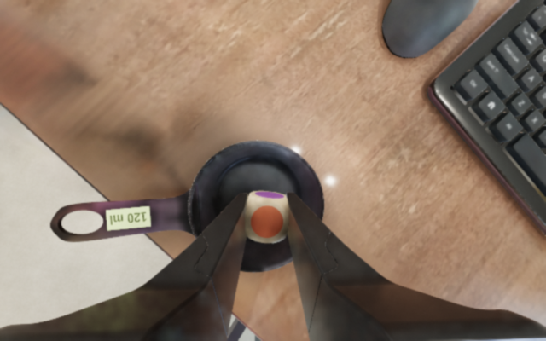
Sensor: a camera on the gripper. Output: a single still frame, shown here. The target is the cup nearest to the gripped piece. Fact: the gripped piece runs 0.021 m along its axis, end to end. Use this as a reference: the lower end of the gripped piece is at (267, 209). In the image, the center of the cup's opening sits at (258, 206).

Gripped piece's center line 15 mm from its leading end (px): (267, 217)
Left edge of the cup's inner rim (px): (190, 207)
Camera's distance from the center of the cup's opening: 11.8 cm
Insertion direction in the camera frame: [-0.09, 0.00, 1.00]
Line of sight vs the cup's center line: 11 degrees
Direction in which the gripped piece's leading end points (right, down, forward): [-0.03, -0.07, 1.00]
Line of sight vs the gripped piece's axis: 16 degrees
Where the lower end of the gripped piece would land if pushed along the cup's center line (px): (266, 206)
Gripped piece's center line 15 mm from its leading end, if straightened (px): (268, 215)
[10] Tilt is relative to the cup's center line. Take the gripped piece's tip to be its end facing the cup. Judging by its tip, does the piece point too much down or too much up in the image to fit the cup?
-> up
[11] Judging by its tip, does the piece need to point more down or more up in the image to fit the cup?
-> down
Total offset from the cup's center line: 5 mm
